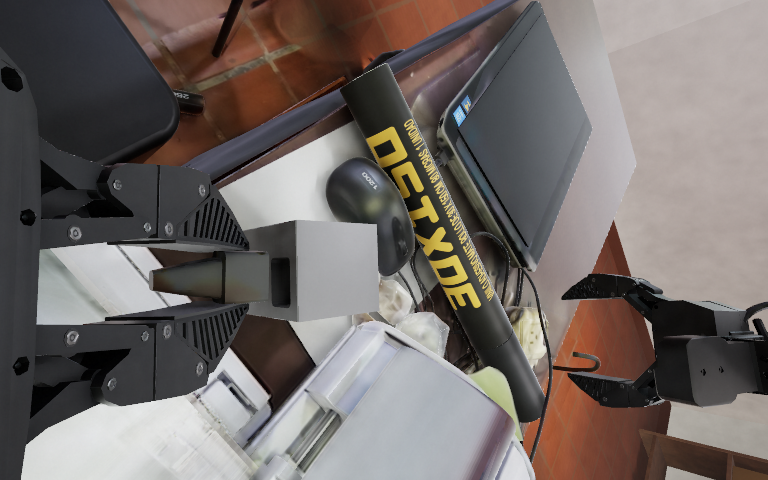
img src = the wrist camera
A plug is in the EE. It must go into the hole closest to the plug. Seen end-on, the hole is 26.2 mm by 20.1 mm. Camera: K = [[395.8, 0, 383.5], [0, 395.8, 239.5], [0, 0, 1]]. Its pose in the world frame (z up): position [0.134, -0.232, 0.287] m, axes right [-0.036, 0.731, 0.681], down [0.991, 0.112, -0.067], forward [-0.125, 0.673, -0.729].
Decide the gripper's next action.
Roll the plug 5.4 degrees anticlockwise, as seen from its rear end. Move the plug 4 mm toward the bottom of the picture. Then guide it straight in.
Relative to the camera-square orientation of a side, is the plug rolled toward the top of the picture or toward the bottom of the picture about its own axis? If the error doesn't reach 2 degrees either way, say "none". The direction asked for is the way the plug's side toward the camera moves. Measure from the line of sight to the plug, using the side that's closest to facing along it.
down
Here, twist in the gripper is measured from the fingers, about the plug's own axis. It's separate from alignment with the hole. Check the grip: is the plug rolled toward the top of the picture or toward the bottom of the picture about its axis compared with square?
down
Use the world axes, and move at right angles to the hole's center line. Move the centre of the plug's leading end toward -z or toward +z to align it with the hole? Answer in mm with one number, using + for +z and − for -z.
0
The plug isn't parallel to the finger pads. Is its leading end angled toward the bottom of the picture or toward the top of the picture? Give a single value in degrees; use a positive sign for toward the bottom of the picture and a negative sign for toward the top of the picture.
-1.1
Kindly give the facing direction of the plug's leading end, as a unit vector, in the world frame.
[-0.10, 0.99, 0.03]
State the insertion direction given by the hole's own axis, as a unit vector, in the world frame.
[-0.09, 1.00, 0.00]
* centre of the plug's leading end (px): [261, 275]
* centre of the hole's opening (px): [280, 282]
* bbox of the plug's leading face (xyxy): [253, 250, 269, 302]
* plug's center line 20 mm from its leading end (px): [220, 277]
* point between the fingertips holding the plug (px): [222, 276]
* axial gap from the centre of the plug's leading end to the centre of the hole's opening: 11 mm
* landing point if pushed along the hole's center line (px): [280, 274]
